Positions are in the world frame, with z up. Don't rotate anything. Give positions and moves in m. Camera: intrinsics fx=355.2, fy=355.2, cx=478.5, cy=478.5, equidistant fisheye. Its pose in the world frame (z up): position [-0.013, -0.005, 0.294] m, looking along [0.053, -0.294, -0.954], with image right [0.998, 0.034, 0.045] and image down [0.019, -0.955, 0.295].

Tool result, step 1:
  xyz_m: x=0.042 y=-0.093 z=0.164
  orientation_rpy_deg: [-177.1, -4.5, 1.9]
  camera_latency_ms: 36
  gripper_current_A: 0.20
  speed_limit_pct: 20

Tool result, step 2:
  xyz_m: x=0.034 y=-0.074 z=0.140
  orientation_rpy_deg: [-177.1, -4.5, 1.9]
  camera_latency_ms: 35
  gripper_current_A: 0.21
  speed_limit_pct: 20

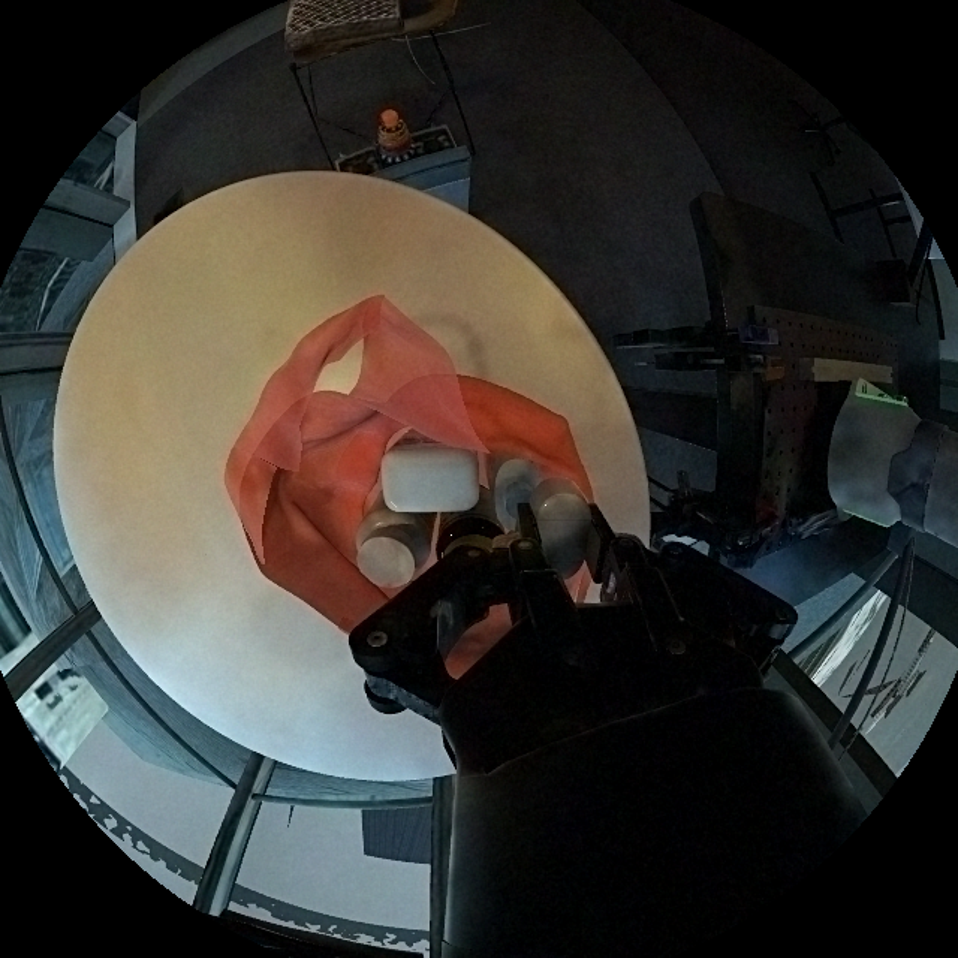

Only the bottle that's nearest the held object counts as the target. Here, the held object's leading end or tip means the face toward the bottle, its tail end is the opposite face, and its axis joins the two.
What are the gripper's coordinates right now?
x=0.034 y=-0.074 z=0.140
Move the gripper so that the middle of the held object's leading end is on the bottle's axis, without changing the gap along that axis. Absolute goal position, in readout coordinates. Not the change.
x=0.022 y=-0.075 z=0.140
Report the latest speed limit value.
20%
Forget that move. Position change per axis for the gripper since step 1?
x=-0.008 y=0.019 z=-0.024
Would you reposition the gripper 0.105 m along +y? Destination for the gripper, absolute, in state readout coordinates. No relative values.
x=0.034 y=0.031 z=0.140
